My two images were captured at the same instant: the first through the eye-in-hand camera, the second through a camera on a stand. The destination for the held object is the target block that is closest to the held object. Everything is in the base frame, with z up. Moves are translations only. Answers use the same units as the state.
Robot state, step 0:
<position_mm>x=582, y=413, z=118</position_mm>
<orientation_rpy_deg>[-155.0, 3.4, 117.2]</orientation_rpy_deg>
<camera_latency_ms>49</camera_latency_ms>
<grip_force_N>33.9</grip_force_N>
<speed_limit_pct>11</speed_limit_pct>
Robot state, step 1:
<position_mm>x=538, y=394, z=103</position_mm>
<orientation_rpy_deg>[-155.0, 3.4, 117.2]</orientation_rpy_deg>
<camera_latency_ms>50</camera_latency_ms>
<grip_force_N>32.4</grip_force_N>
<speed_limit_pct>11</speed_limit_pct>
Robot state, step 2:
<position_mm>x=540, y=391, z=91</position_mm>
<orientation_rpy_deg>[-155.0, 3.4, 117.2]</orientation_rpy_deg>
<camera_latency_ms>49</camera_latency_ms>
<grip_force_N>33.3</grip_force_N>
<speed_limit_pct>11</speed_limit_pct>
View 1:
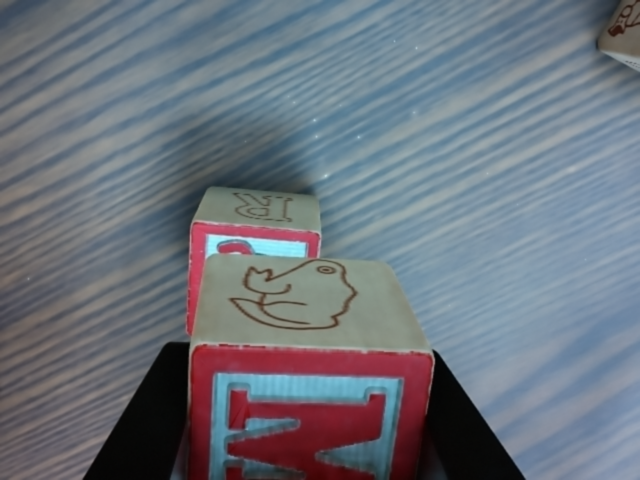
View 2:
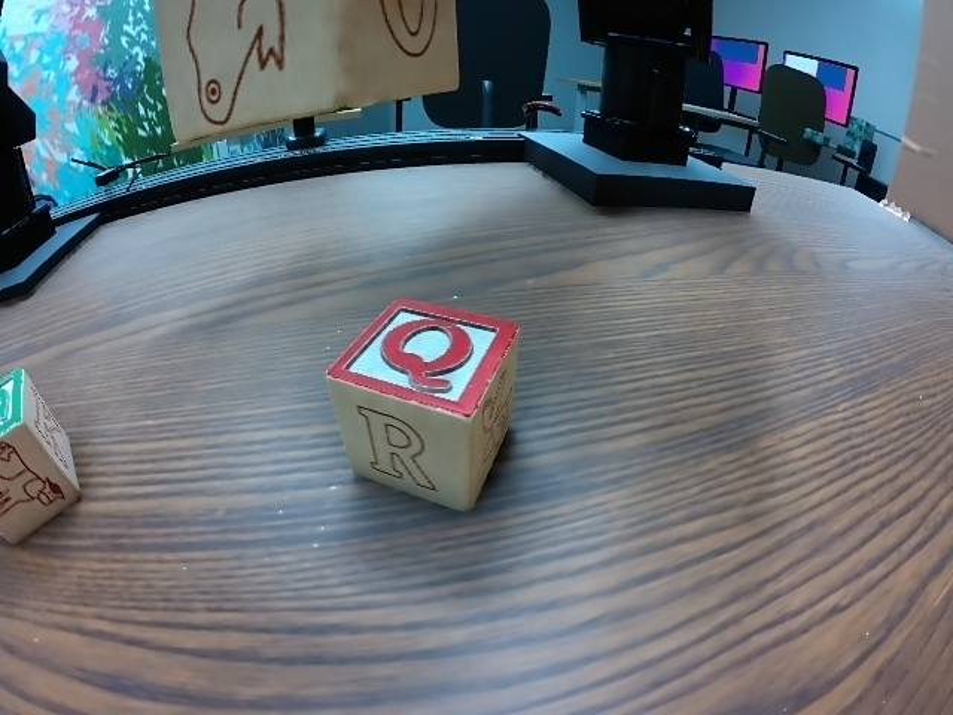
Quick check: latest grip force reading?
33.3 N
